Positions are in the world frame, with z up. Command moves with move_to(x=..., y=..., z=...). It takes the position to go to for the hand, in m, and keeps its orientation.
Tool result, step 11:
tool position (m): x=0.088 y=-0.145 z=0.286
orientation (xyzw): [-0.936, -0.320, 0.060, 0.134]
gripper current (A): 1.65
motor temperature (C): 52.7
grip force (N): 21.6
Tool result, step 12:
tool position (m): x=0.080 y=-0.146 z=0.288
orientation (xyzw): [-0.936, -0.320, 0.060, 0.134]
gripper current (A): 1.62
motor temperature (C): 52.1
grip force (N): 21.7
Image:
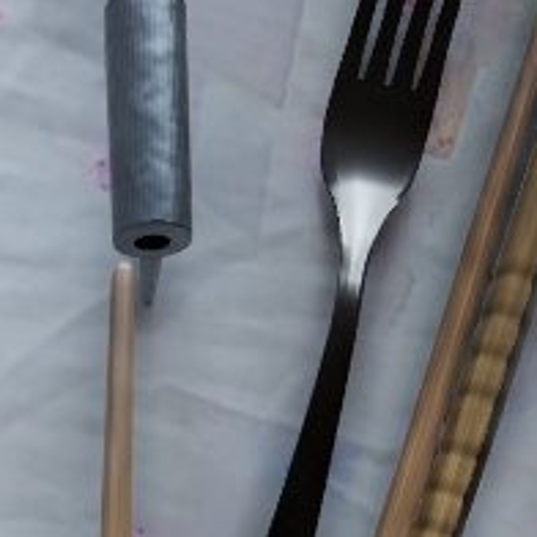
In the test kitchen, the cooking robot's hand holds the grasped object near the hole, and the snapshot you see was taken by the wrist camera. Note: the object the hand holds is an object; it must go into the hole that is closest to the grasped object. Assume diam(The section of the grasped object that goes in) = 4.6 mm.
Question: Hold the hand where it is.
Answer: move_to(x=0.080, y=-0.146, z=0.288)
